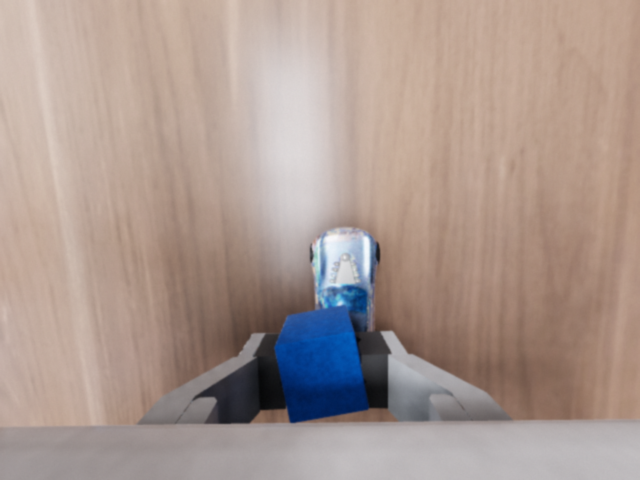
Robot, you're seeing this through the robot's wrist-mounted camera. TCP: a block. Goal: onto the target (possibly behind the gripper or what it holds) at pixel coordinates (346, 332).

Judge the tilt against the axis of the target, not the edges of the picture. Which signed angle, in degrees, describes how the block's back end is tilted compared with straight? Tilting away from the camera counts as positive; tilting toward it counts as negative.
-4°
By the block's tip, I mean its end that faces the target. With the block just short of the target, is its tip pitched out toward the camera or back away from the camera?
Back away from the camera
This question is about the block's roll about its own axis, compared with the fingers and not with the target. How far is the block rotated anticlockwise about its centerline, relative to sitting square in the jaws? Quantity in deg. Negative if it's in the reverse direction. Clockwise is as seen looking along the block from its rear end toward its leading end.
10
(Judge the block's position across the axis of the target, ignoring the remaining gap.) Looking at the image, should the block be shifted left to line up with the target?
No
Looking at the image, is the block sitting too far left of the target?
Yes
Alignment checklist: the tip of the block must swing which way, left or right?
right
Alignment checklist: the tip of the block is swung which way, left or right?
left
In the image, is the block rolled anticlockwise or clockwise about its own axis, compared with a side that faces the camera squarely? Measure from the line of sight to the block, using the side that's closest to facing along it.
Anticlockwise
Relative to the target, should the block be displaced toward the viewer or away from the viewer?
Away from the viewer
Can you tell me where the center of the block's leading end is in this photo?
(322, 338)
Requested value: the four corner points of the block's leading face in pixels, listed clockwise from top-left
(287, 314), (345, 303), (356, 361), (298, 372)
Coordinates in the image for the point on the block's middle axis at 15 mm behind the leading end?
(321, 359)
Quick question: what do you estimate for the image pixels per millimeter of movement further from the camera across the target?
2.1
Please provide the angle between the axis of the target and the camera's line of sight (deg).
30°
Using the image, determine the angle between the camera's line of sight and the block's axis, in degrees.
27°
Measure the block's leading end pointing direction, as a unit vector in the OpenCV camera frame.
[0.01, -0.04, 1.00]
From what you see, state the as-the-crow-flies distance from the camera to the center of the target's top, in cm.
10.7 cm
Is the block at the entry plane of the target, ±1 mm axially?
No
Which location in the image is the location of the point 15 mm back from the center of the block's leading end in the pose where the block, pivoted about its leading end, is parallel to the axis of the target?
(319, 362)
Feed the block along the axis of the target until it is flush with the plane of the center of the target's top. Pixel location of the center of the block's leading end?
(323, 328)
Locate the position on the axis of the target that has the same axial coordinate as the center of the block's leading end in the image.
(346, 342)
